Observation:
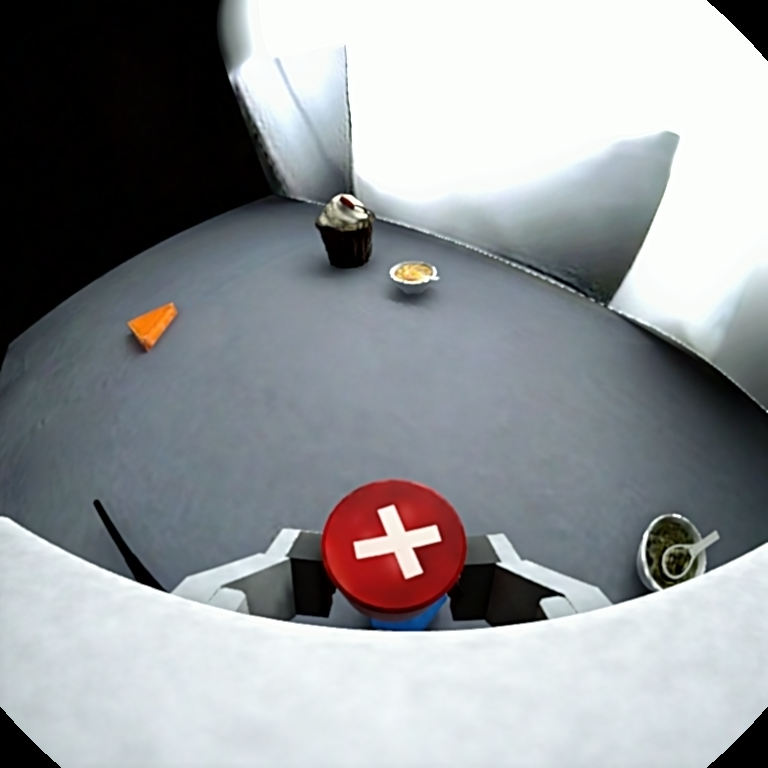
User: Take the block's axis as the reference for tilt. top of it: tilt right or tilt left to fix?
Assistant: left
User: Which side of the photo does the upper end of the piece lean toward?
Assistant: The right.
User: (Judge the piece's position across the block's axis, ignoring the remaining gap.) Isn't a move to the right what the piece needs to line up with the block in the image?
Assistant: Yes
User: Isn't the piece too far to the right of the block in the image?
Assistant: No
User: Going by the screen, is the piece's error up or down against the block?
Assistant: The error is up on the screen.
